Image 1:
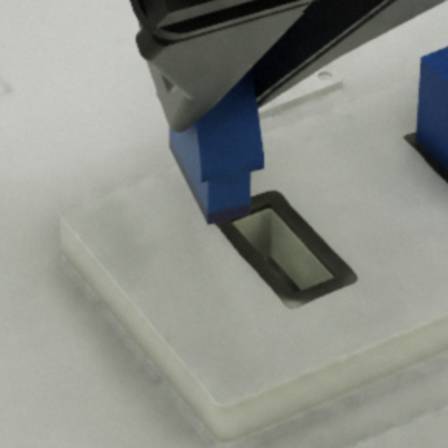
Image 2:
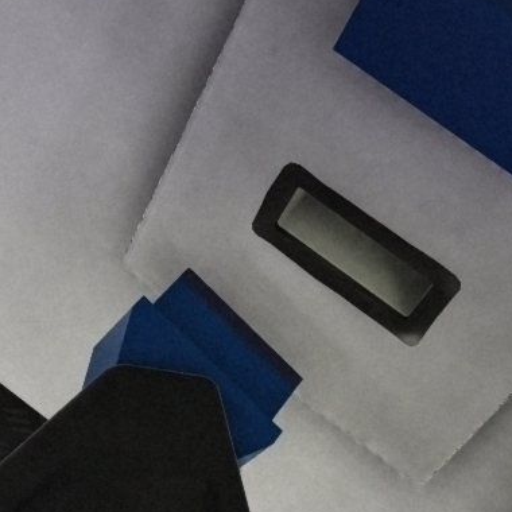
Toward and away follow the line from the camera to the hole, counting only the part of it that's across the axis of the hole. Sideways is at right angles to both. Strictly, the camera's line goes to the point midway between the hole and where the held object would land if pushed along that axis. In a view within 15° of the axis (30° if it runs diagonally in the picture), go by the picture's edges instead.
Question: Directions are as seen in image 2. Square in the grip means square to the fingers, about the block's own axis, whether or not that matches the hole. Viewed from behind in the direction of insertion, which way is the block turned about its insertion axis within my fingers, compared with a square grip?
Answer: Clockwise
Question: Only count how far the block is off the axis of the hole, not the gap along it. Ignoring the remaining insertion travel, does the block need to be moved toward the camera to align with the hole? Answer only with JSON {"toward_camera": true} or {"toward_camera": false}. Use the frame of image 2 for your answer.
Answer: {"toward_camera": true}
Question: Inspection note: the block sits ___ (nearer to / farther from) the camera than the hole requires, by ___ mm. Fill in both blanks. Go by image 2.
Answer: Farther from, 10 mm
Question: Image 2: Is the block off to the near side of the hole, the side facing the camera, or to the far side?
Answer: far
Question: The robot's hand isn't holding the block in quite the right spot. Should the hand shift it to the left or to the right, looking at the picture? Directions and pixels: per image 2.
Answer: It should shift it to the right.
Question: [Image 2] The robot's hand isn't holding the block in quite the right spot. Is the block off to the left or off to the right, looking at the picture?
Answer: It's off to the left.
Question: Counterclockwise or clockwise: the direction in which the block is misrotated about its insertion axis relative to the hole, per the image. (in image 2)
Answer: clockwise
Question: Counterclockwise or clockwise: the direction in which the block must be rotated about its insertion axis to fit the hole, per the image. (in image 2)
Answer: counterclockwise
